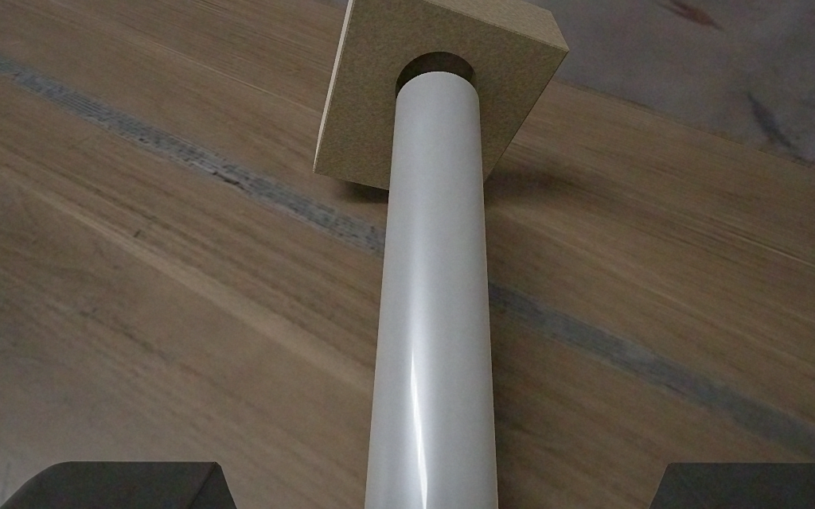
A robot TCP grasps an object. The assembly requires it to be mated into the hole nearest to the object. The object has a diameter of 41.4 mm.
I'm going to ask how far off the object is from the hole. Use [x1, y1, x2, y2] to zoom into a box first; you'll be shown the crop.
[160, 0, 600, 440]
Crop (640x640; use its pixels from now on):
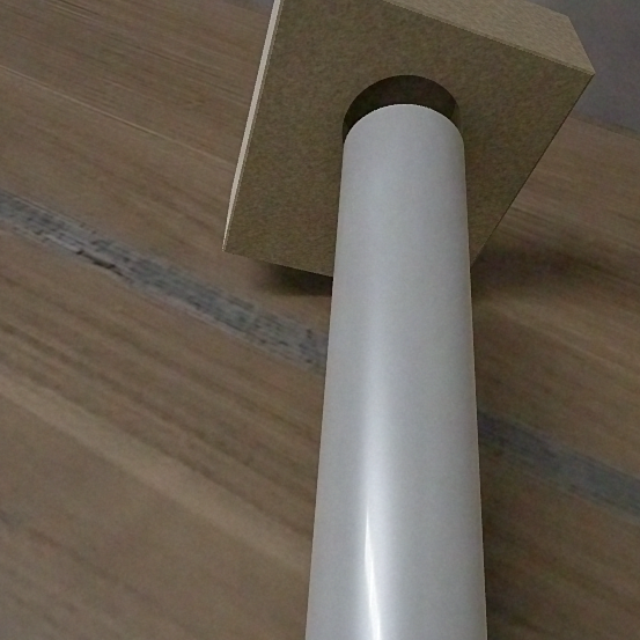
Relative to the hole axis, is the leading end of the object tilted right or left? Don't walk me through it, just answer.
Right
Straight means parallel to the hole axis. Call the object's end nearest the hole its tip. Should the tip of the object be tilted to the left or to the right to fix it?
The tip should be tilted to the left.
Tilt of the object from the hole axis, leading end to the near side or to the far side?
Near side
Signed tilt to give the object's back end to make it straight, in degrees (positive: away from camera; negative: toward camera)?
-8°
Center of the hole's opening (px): x=402, y=133
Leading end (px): x=403, y=151
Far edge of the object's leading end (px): x=409, y=193
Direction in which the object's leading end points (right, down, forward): [0.04, -0.88, 0.48]
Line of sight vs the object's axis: 43°
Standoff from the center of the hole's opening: 11.3 mm
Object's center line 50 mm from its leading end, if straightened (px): x=414, y=248
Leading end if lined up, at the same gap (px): x=404, y=152
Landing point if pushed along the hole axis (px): x=401, y=132
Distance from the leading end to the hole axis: 0.4 mm
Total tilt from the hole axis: 10°
